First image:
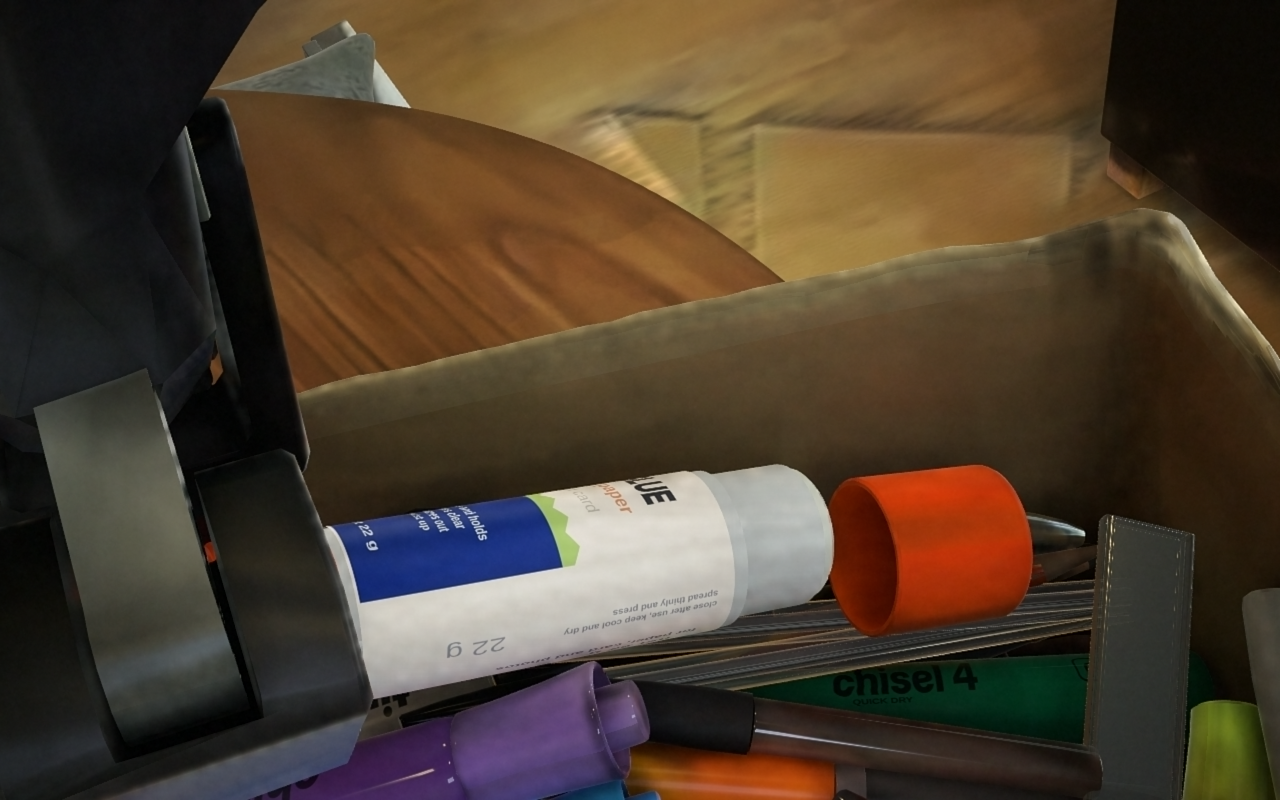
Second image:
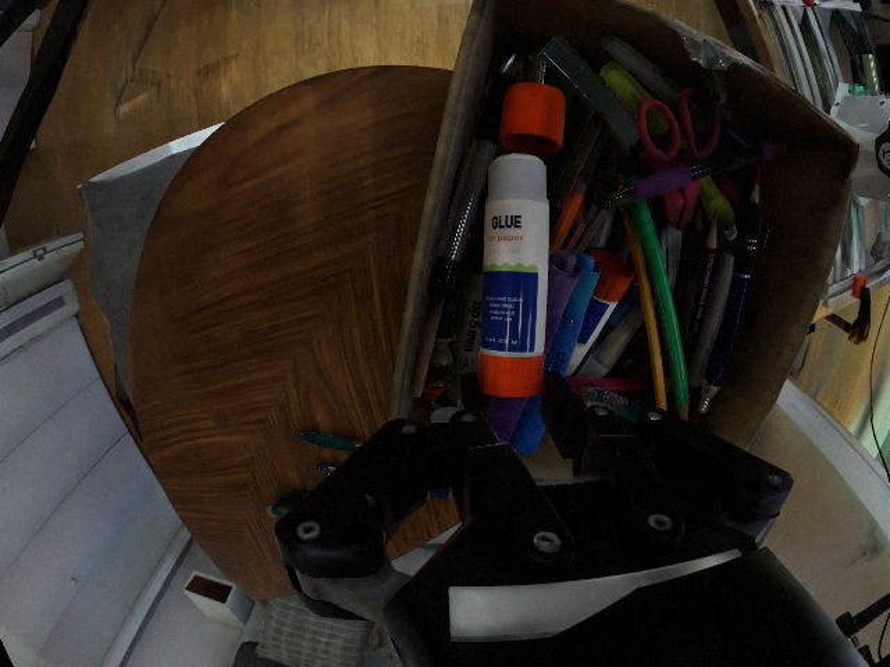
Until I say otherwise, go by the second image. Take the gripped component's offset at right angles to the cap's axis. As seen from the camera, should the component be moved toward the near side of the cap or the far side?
far

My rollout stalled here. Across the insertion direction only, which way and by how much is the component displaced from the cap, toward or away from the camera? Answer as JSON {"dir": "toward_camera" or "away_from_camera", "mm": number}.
{"dir": "toward_camera", "mm": 3.0}

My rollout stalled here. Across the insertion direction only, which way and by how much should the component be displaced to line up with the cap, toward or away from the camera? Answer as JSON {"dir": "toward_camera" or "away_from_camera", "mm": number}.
{"dir": "away_from_camera", "mm": 3.0}

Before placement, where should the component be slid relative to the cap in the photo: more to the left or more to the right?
It should be slid more to the right.

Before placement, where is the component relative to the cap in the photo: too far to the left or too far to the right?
It's too far to the left.

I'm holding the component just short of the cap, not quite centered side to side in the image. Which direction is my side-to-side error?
Leftward.

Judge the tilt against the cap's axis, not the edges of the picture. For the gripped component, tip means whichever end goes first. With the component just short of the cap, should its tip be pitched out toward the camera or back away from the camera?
Out toward the camera

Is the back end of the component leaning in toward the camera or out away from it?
toward

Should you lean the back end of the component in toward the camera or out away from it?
away

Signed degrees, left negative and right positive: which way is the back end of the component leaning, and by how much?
+6°

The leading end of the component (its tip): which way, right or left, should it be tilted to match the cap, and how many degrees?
Right, 6°

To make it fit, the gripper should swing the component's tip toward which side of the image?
Right
